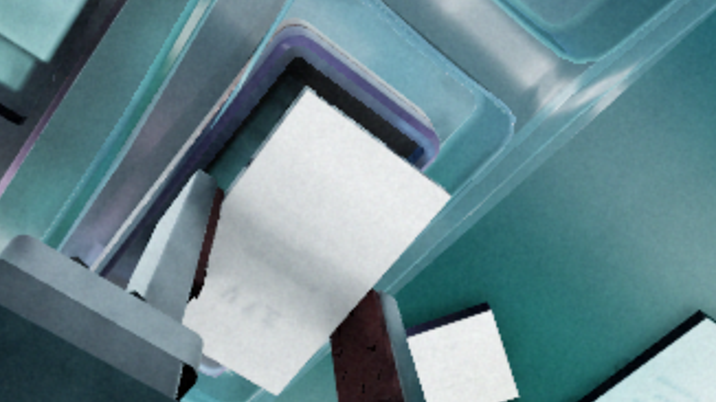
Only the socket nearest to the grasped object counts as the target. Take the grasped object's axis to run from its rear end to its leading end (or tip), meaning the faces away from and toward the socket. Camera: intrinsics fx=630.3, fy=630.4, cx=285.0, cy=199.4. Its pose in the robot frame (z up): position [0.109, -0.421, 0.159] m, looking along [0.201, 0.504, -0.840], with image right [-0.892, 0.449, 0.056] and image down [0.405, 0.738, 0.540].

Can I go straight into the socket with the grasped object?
No. Swing the grasped object's rear end 11° further from the camera, pivoting on its leading end. Move the grasped object 1.2 mm to the left. Then guide it straight in.
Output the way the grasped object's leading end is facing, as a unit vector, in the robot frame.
[0.09, 0.18, -0.98]
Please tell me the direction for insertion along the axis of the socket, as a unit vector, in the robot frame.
[0.00, 0.00, -1.00]
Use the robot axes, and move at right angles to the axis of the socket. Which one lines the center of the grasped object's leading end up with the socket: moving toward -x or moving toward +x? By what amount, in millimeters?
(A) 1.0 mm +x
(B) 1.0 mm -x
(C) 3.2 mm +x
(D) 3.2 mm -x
A
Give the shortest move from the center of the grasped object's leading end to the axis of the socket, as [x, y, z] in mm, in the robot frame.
[1.0, -0.6, 0.0]
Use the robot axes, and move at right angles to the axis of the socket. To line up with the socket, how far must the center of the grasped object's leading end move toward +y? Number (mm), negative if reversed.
-0.6
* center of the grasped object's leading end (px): (289, 248)
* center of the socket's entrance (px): (280, 199)
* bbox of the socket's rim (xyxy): [141, 52, 428, 313]
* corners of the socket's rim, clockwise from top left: (296, 52), (428, 150), (267, 313), (141, 246)
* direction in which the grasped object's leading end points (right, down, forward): [-0.06, -0.36, 0.93]
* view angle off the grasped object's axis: 26°
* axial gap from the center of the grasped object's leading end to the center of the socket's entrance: 21.6 mm
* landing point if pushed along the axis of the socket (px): (284, 200)
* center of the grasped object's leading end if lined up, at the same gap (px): (284, 248)
